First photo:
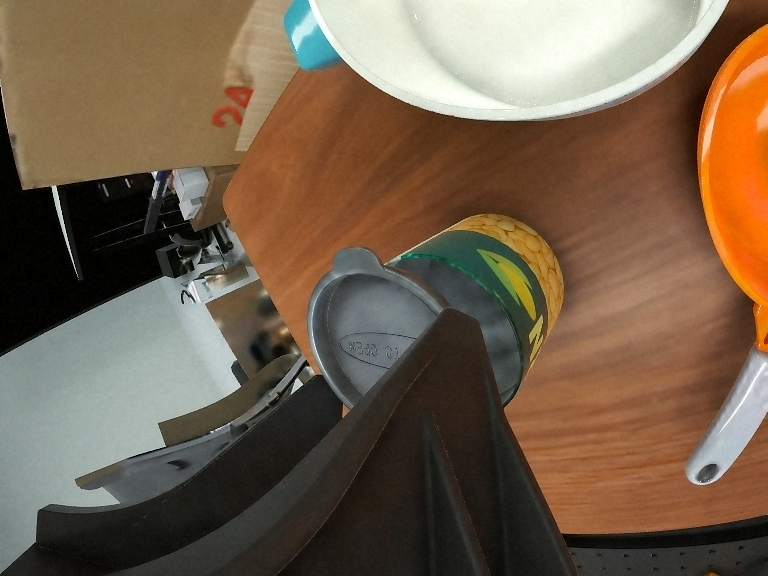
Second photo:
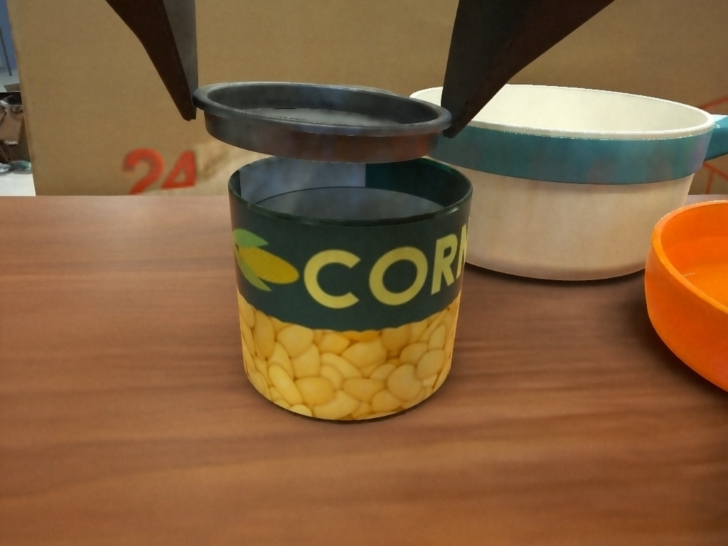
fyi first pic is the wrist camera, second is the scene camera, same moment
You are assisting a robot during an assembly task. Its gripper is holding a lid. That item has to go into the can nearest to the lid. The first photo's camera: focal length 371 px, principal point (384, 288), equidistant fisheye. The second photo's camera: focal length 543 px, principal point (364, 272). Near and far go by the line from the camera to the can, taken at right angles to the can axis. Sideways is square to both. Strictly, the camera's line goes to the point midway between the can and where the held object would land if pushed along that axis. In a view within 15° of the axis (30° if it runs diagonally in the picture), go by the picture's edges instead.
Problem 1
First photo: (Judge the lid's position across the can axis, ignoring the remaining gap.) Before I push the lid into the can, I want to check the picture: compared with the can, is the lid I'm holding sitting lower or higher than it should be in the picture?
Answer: higher
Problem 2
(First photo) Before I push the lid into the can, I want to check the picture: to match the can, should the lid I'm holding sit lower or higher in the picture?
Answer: lower
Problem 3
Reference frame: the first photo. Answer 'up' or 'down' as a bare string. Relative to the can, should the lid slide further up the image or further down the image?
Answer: down
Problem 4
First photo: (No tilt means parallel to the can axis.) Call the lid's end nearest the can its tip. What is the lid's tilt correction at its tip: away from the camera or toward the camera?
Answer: The tip needs 3.9° toward the camera.
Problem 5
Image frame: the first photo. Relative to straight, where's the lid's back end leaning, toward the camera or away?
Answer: It's leaning toward the camera.
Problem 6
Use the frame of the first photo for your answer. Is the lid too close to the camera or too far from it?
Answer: Too far
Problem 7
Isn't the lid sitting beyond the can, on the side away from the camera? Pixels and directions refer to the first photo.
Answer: Yes
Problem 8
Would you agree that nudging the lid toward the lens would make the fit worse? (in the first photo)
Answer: No
